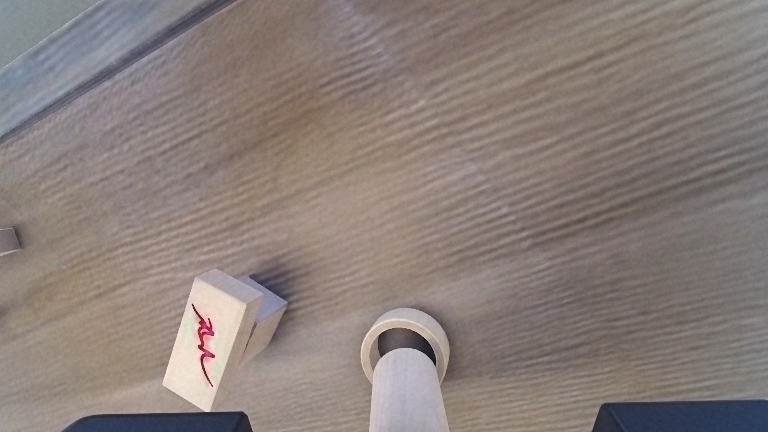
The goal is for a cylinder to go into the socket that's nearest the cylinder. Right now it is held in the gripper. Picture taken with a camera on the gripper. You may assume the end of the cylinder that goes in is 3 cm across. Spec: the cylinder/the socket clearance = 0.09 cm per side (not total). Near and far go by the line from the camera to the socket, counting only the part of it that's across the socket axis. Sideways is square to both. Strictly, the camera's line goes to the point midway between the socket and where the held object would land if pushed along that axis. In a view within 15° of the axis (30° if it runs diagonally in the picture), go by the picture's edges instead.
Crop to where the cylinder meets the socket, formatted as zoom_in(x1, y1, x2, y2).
zoom_in(330, 282, 480, 432)
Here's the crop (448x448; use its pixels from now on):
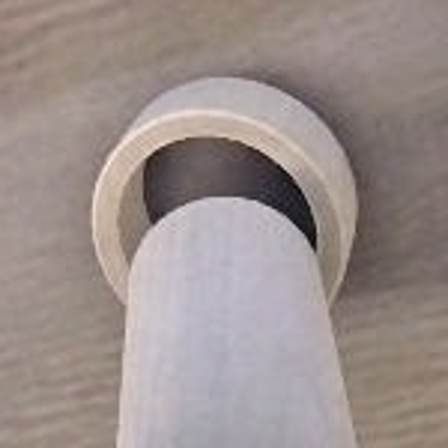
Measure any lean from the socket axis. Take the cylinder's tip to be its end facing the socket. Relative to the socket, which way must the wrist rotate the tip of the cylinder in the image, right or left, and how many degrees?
Right, 13 degrees
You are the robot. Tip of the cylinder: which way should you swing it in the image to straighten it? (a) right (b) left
a
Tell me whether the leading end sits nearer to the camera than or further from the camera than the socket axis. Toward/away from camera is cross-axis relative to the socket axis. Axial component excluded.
Further
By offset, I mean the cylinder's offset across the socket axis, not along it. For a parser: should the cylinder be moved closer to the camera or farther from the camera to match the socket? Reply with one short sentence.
It should be moved closer to the camera.
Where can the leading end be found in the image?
[224, 286]
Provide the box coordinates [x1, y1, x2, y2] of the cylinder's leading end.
[129, 196, 320, 374]
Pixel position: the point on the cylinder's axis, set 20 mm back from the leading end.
[229, 362]
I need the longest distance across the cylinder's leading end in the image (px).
192
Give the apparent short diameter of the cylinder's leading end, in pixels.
177
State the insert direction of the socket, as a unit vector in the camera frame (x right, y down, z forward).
[0.26, -0.14, 0.95]
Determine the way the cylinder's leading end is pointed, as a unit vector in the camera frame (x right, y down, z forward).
[0.02, -0.16, 0.99]
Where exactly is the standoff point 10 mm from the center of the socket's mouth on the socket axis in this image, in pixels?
[199, 266]
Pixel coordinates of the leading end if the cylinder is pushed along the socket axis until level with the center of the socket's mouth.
[231, 269]
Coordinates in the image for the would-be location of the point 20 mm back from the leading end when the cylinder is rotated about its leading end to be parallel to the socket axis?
[194, 358]
